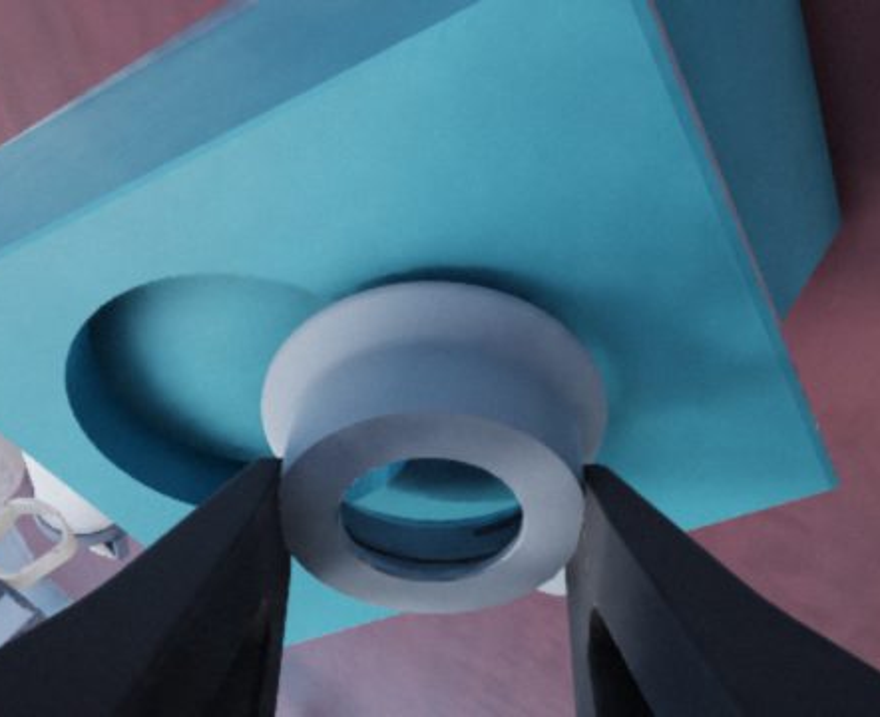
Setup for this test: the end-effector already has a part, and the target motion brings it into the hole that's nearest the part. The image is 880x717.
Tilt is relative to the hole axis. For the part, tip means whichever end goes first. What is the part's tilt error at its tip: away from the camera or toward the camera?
The tip is off by 3° away from the camera.
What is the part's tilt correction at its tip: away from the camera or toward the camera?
The tip needs 3° toward the camera.
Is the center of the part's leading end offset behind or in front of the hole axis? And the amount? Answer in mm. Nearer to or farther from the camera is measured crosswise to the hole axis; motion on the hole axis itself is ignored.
6.0 mm in front
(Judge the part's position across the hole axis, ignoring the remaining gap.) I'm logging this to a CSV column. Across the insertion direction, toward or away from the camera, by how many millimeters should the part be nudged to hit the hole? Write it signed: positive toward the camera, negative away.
-6.0
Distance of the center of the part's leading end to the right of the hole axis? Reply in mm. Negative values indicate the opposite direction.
21.3
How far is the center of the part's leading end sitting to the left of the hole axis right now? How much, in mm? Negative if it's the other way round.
-21.3
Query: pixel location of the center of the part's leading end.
(434, 417)
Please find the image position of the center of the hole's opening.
(246, 410)
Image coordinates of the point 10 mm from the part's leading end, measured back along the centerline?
(432, 485)
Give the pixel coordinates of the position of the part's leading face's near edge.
(465, 281)
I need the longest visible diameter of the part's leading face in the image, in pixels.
343
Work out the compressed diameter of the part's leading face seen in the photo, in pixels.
248
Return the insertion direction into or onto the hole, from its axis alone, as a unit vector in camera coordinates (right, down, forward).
[0.01, -0.69, 0.72]
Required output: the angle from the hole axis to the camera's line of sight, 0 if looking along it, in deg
48
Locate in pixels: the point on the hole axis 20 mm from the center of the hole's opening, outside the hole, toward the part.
(213, 555)
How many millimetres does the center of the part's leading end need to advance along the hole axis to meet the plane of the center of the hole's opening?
3.2 mm
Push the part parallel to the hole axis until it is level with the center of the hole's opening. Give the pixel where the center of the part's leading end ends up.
(435, 397)
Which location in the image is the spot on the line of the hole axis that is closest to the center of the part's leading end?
(241, 431)
